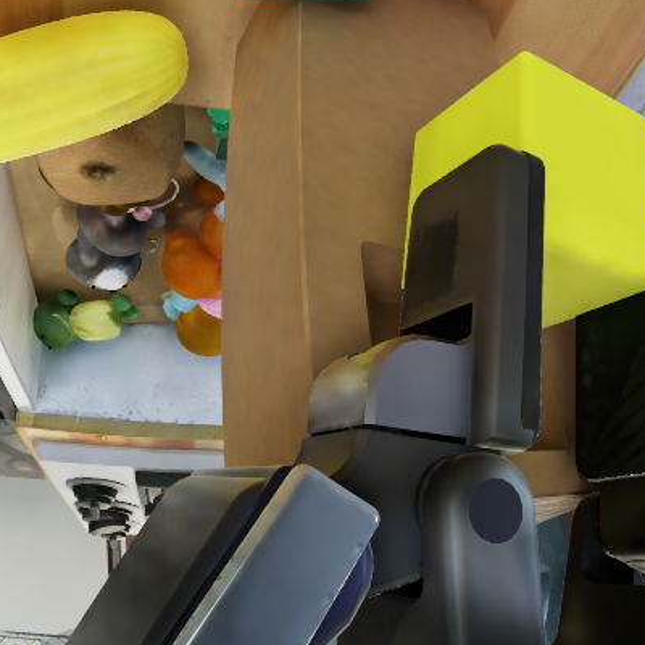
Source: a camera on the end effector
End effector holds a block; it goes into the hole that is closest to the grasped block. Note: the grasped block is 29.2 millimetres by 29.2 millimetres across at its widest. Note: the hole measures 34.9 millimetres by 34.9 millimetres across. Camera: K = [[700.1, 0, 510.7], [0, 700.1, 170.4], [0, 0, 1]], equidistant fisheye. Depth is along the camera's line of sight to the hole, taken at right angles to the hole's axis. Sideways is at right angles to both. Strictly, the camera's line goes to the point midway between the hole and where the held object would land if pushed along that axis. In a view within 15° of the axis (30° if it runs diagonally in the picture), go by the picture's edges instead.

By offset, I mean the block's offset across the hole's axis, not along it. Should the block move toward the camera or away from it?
toward

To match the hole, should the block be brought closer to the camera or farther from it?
Closer

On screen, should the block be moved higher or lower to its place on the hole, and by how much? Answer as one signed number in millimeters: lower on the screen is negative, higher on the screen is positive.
-14 mm

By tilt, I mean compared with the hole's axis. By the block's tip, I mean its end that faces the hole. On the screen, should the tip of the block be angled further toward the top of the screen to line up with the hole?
No

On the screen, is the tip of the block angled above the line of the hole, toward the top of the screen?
Yes

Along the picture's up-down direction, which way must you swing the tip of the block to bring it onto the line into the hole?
Downward

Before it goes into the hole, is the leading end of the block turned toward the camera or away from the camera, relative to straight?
away

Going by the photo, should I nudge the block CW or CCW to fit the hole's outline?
Nudge it 5.4° CCW.
